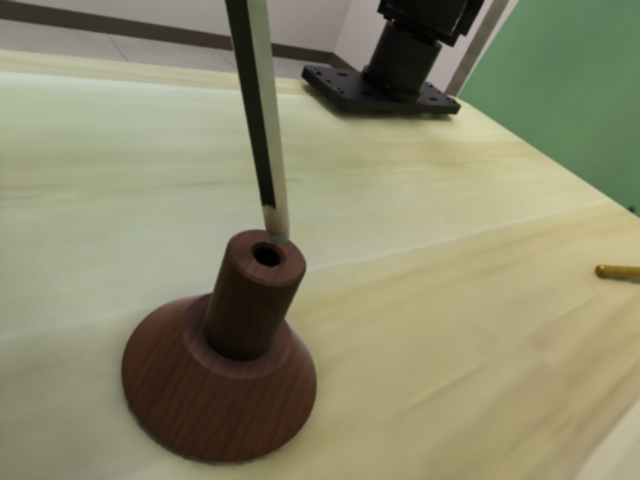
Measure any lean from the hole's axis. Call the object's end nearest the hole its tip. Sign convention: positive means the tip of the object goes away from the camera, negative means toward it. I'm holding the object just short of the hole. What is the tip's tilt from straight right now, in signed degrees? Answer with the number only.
23
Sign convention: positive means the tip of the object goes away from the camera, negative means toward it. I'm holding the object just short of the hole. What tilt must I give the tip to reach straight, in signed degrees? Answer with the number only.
-23
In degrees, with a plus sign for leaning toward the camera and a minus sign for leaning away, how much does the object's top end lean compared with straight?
+23°
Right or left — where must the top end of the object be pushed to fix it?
It must be pushed to the right.
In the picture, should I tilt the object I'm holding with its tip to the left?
Yes
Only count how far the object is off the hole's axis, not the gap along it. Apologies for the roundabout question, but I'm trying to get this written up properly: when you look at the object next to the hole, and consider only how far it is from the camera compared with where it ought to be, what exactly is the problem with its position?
It's too far from the camera
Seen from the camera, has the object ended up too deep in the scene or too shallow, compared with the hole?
Too deep
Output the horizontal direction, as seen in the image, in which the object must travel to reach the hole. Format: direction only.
left
